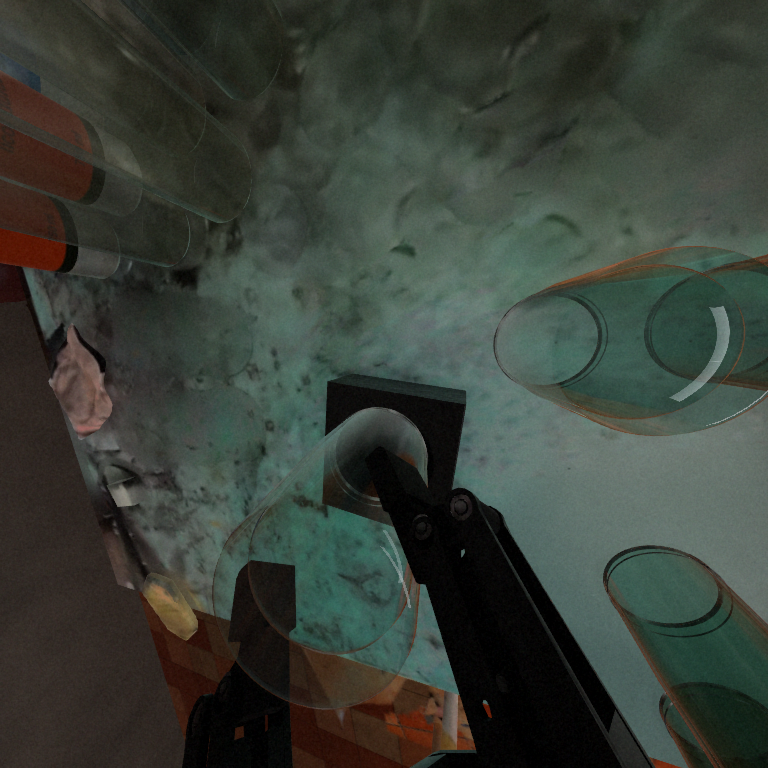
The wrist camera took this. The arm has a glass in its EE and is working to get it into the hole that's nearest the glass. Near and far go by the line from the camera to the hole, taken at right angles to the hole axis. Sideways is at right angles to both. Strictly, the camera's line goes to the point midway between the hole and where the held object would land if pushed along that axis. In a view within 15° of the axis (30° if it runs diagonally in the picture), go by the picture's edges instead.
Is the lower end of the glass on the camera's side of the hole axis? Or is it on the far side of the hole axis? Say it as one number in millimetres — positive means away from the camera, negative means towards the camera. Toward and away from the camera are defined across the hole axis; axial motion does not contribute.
-4.3
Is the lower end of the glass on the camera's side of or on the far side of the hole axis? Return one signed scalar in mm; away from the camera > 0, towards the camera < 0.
-4.3
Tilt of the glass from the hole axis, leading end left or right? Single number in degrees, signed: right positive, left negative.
-5
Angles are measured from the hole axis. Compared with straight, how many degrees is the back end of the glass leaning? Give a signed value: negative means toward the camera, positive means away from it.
-12°
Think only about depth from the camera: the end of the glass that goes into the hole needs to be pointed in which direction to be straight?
Toward the camera
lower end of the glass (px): (378, 454)
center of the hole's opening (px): (385, 458)
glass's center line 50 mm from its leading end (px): (362, 489)
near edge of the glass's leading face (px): (404, 415)
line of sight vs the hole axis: 32°
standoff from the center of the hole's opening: 7.5 mm
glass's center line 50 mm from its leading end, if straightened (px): (344, 499)
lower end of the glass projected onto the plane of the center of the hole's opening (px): (382, 449)
